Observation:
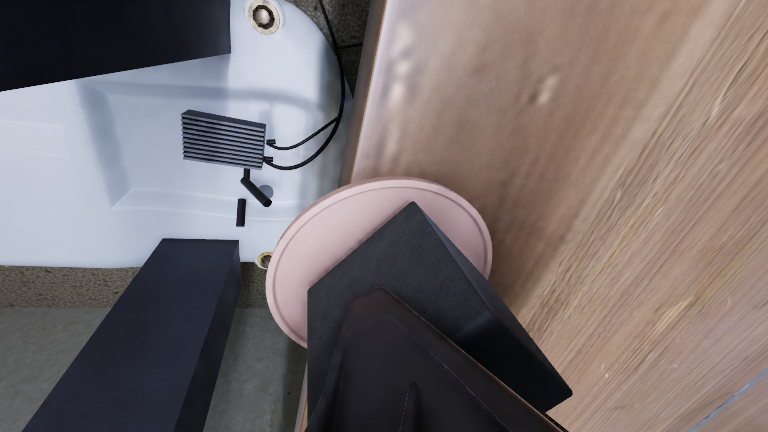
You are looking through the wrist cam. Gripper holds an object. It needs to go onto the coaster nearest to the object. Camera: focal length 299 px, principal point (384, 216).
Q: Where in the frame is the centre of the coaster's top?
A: (386, 283)

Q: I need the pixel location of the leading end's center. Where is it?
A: (401, 282)

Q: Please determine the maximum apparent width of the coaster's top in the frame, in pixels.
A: 217 px

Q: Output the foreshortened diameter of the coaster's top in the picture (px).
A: 160 px

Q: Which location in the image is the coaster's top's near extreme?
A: (351, 193)

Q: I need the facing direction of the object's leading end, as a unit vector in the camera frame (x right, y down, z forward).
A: [-0.22, -0.48, 0.85]

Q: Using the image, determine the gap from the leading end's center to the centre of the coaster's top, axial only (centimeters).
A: 0.46 cm

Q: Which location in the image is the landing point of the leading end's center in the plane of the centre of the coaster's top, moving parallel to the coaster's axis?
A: (398, 274)

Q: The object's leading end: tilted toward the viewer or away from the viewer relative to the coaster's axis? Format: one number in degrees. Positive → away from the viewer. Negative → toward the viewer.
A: 1

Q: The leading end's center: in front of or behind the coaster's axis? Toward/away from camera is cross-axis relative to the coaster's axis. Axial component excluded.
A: in front

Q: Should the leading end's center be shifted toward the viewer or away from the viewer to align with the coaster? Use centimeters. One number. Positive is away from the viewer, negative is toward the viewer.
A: 0.21
